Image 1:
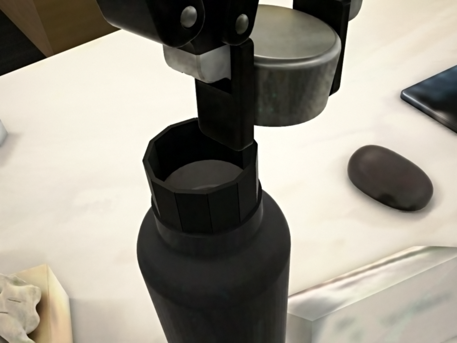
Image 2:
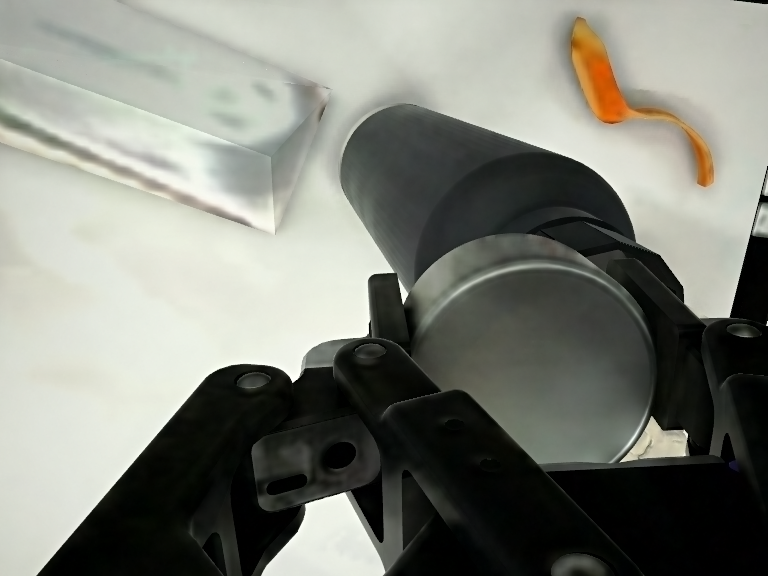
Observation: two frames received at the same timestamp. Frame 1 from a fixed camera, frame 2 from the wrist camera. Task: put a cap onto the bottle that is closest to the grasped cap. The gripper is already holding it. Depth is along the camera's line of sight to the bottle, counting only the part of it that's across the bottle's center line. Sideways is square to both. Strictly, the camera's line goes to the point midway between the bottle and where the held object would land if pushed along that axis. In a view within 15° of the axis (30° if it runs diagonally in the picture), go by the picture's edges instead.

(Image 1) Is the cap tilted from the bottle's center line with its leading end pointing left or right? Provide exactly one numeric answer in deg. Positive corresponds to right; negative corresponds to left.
-9
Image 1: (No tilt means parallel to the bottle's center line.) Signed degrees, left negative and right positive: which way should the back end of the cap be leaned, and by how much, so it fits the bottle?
-9°
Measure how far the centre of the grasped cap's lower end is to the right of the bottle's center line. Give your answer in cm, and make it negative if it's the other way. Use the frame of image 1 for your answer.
2.53
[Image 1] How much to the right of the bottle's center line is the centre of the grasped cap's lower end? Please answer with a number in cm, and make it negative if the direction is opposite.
2.53
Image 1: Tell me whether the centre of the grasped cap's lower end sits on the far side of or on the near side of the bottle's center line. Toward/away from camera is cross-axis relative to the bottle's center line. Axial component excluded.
far side
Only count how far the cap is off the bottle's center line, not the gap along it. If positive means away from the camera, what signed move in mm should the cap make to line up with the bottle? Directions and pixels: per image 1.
-16.5 mm
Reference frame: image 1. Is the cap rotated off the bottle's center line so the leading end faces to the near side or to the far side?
near side
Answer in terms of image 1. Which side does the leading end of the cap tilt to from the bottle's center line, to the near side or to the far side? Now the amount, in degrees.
near side, 4°
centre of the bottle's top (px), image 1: (200, 151)
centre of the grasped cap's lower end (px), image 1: (261, 89)
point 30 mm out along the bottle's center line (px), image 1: (190, 84)
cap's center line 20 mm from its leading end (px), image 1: (269, 39)
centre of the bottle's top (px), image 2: (604, 328)
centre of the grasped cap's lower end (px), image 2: (508, 344)
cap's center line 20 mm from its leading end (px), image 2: (526, 379)
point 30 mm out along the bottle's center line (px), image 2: (670, 380)
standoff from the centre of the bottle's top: 1.44 cm
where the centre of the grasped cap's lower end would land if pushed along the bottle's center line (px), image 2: (488, 321)
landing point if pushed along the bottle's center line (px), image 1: (262, 119)
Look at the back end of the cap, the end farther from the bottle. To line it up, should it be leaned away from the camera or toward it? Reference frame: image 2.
Away
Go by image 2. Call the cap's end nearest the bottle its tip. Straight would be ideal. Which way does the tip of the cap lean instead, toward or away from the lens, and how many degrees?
Away from the lens, 9°
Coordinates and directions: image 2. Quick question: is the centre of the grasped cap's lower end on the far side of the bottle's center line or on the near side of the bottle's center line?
near side
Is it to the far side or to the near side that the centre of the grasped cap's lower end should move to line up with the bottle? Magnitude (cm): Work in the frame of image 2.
far side, 2.44 cm
